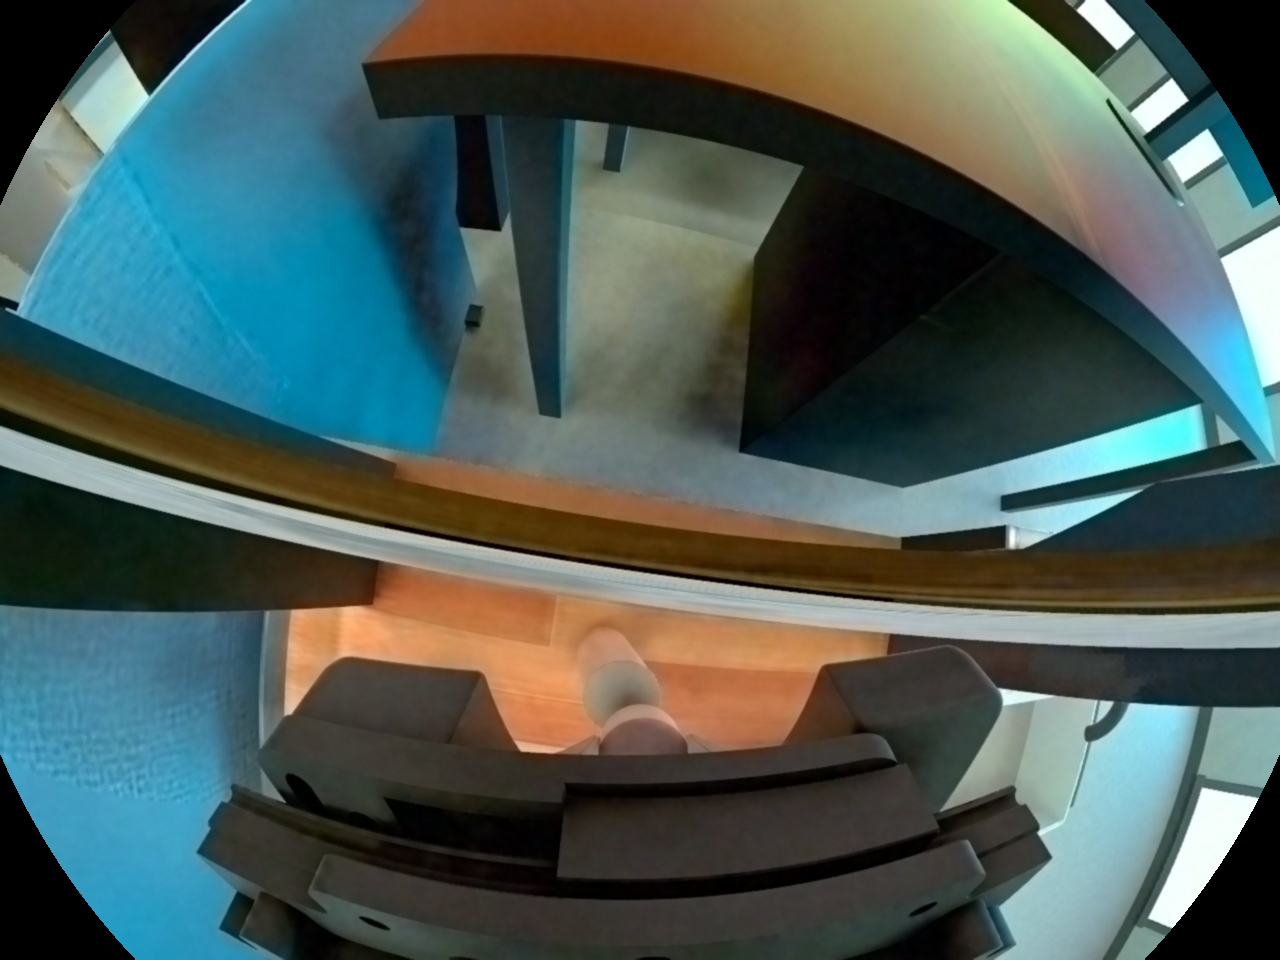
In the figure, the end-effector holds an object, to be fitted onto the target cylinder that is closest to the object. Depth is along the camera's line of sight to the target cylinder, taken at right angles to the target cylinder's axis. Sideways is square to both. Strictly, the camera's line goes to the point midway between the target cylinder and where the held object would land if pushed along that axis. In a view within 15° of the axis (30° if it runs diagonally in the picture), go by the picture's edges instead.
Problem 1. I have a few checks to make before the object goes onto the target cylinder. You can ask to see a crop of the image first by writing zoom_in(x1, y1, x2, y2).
zoom_in(480, 630, 730, 880)
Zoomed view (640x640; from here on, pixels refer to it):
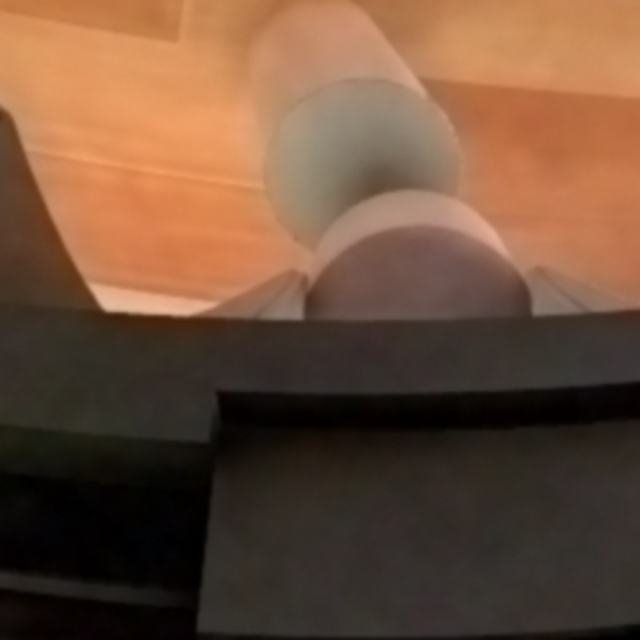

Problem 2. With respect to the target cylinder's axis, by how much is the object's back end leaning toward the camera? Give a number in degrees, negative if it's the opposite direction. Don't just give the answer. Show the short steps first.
Leading end at (410, 285)
10 mm back along its center line: (413, 301)
If it were straight, that would be at (421, 311)
The difference has a component of 11.9 px toward the camera
At about 6.5 px/mm, that's 11.9 / 6.5 = 1.8 mm
Its back end leans asin(1.8 / 10) = 10° that way, so its leading end points away from the camera
Answer: 10

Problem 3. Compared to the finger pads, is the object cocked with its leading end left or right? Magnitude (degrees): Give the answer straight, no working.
Left, 1°

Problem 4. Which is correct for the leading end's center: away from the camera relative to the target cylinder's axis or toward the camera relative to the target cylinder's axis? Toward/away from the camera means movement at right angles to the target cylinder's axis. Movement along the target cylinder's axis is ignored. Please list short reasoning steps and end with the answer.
Leading end at (410, 285), target cylinder at (364, 173)
Gap along the axis ≈ 9.3 mm
Pushed straight on, it lands at (400, 263)
Its miss has a component of 97.5 px away from the camera
Scale that way ≈ 6.16 px/mm
Offset = 97.5 / 6.16 = 15.8 mm
Answer: Away

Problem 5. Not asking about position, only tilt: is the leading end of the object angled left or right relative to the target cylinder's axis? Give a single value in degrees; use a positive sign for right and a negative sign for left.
3

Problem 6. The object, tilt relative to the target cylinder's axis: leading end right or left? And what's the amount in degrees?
Right, 3°

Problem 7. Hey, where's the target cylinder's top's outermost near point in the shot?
(327, 84)

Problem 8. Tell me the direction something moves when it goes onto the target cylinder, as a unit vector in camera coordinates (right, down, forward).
[-0.15, 0.16, 0.98]

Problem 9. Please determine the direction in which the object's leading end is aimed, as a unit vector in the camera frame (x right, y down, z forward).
[-0.04, 0.31, 0.95]

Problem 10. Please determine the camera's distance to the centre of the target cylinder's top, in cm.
18.6 cm
